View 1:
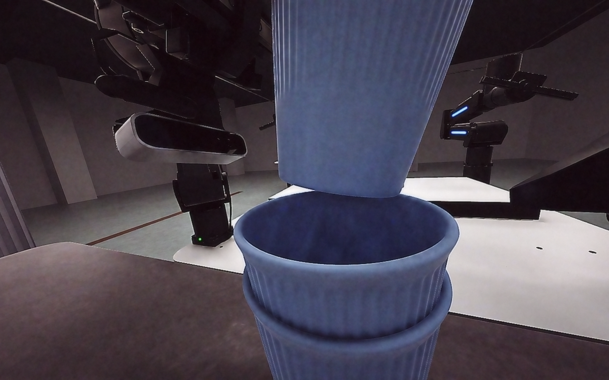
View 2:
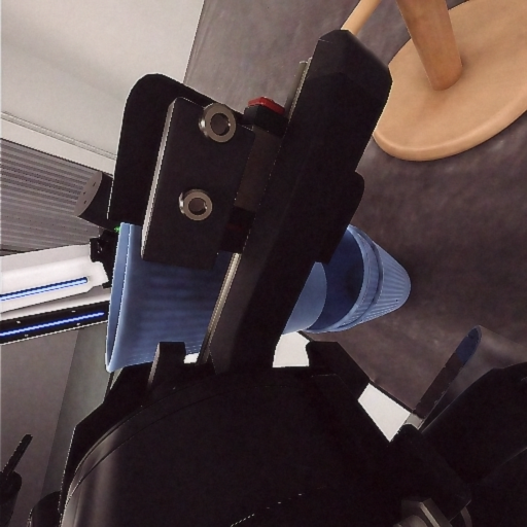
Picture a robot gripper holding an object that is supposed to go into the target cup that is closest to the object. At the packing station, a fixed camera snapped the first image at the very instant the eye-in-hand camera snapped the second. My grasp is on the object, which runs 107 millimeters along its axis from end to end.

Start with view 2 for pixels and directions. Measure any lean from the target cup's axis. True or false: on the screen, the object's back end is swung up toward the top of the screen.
False
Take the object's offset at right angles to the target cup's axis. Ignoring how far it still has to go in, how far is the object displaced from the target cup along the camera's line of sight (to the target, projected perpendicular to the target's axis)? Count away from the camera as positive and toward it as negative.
+2.4 mm
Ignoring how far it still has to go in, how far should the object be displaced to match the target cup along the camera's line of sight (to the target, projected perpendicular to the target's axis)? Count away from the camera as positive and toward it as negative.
-2.4 mm
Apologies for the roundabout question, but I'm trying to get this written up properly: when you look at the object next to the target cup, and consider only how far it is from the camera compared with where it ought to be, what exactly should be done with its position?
Move it closer to the camera
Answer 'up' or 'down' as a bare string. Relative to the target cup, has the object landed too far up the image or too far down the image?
down
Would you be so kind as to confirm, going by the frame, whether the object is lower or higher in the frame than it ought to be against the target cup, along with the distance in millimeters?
Lower, 12.3 mm
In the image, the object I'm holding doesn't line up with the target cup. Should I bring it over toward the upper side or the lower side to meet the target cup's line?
upper
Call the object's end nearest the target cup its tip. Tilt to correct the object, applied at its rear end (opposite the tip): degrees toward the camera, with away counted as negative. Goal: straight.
11°
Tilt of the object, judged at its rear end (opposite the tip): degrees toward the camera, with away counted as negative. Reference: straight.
-11°
